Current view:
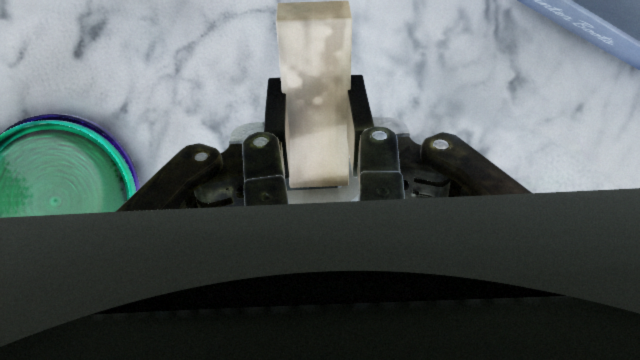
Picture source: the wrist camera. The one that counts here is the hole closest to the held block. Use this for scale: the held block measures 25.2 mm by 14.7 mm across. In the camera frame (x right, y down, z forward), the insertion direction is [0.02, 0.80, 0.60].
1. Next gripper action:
Swing the held block's rear end 5 degrees to the far side, pivoting on its leading end. Move the held block 4.0 mm left. Then guide it straight in.

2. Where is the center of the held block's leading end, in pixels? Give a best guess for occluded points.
(318, 176)

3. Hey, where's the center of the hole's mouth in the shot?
(309, 178)

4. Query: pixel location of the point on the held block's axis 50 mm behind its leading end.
(315, 75)

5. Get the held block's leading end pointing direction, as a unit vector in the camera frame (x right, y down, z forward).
[0.02, 0.74, 0.67]

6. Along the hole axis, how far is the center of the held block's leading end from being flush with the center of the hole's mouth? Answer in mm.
1.2 mm

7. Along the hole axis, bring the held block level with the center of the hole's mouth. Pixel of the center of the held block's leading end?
(318, 178)

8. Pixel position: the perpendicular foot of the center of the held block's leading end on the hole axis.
(309, 175)
